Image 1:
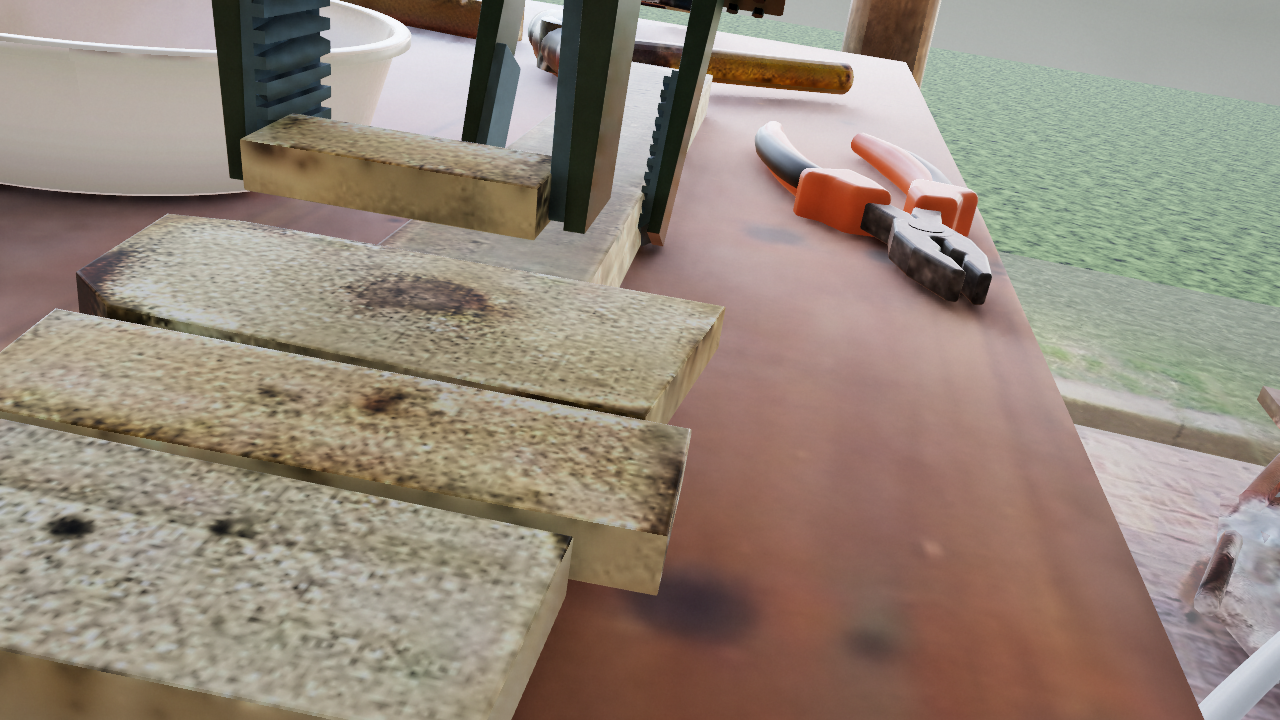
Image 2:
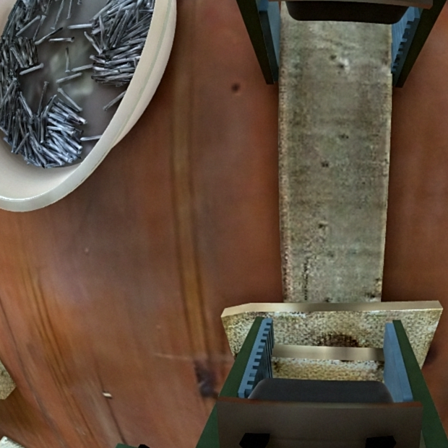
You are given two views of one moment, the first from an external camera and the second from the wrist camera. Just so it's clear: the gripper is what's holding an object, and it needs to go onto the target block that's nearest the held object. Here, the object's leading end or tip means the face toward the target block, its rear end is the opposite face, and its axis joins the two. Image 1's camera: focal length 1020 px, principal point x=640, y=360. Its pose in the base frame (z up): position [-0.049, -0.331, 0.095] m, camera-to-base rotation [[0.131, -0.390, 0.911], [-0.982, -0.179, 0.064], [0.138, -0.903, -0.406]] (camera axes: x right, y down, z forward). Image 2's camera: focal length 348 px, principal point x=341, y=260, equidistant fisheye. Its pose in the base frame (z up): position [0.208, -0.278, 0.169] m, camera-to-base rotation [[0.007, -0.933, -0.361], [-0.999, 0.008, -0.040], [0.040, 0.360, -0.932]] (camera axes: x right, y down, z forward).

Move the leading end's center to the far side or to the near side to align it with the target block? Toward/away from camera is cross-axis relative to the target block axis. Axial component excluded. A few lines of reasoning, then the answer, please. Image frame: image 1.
Image 1: leading end at x=408, y=199, target block at x=401, y=300
Image 2: leading end at x=327, y=359, target block at x=332, y=354
Let g be the gap along the axis, d the offset away from image 1's camera, and s the offset to the right in image 1
s ≈ 0.3 mm
In image 1 it looks 17.0 mm out along the axis: 0.93 g + 0.38 d = 17.0
In image 2 it looks 2.4 mm out along the axis: 0.6 g - 0.76 d - 0.24 s = 2.4
Solving: g = 14.8 mm, d = 8.5 mm
Final answer: Near side
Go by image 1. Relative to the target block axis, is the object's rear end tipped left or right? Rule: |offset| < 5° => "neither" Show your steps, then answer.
Leading end at x=408, y=199
10 mm back along its center line: x=407, y=141
If it were straight, that would be at x=410, y=140
The difference has a component of 3.1 px left
At about 6.31 px/mm, that's 3.1 / 6.31 = 0.5 mm
Its rear end leans asin(0.5 / 10) = 3° that way, so its leading end points right
Final answer: neither
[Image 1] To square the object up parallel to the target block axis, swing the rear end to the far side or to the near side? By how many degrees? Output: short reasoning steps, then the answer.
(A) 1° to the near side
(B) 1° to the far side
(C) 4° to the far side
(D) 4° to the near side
If it were straight, the object would be seen about 73° from end-on
It's seen about 69° from end-on
Its rear end leans 73 - 69 = 4° to the near side, so its leading end points to the far side
Final answer: C
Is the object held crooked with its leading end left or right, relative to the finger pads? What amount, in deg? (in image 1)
0°
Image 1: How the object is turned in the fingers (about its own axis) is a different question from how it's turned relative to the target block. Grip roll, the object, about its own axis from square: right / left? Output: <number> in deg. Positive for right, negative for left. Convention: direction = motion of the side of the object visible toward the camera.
-1
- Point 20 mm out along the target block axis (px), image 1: x=406, y=183
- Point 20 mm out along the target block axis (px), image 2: x=333, y=380
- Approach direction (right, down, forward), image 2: [-0.04, -0.36, 0.93]
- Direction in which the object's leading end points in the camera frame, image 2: [-0.02, -0.45, 0.90]
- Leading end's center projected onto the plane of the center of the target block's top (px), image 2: x=327, y=341
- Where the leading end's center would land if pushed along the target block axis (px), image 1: x=404, y=282
